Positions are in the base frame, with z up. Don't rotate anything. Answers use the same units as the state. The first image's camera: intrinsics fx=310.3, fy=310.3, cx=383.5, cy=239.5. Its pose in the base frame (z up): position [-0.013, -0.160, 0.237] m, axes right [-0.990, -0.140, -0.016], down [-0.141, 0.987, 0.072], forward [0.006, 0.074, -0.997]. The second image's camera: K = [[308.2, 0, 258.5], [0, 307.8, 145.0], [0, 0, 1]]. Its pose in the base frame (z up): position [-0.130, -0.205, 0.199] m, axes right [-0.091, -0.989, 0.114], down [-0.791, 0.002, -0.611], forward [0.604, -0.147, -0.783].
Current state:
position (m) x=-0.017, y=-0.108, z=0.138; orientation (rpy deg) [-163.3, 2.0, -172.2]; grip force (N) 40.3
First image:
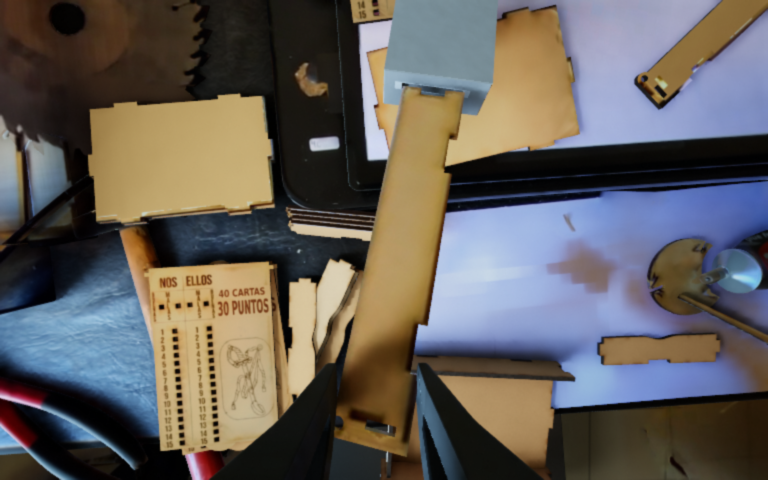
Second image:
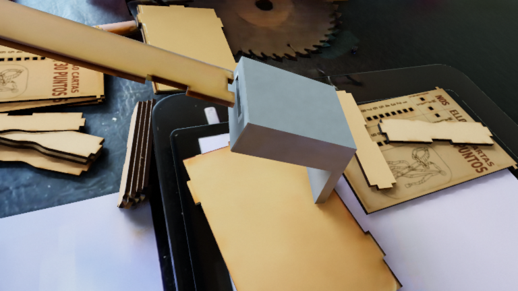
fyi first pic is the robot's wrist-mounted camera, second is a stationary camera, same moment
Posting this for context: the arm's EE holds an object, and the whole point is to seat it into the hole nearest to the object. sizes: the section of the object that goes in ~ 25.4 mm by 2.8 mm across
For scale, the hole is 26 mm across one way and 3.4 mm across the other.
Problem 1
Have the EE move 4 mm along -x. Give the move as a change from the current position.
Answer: x=-0.004, y=0.000, z=0.000

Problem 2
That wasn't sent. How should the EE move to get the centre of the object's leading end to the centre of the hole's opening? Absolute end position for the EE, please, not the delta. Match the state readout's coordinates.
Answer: x=-0.017, y=-0.110, z=0.134
